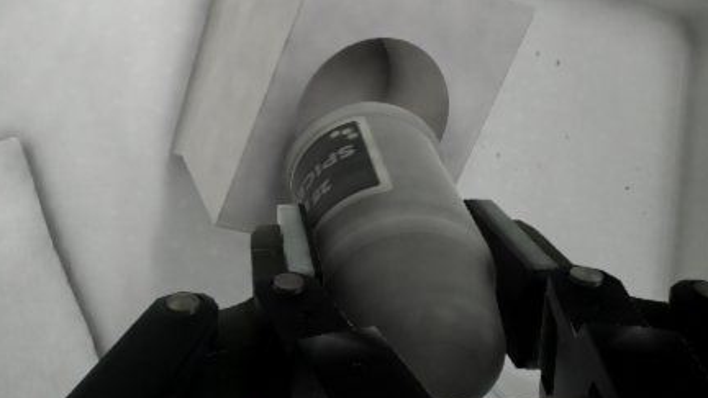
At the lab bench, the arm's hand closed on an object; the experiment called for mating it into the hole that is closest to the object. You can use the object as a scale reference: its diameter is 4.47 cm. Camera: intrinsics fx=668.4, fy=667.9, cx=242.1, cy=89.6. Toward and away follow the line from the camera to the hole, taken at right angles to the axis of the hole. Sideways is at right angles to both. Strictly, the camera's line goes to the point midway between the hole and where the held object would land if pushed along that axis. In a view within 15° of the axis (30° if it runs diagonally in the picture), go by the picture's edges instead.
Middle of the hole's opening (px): (373, 119)
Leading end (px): (361, 171)
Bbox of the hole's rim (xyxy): [294, 37, 448, 196]
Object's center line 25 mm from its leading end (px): (380, 223)
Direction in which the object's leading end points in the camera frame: [-0.02, -0.40, 0.91]
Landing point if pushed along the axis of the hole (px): (350, 160)
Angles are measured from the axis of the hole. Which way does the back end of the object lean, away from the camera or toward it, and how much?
Toward the camera, 6 degrees.
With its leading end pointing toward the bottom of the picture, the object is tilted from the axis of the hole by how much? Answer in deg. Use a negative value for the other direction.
-14
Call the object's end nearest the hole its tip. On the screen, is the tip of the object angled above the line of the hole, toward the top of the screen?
Yes
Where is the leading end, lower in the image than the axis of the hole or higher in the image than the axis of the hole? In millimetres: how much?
13 mm lower
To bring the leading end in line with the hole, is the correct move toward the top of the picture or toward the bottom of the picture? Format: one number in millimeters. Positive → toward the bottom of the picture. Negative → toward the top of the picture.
-13
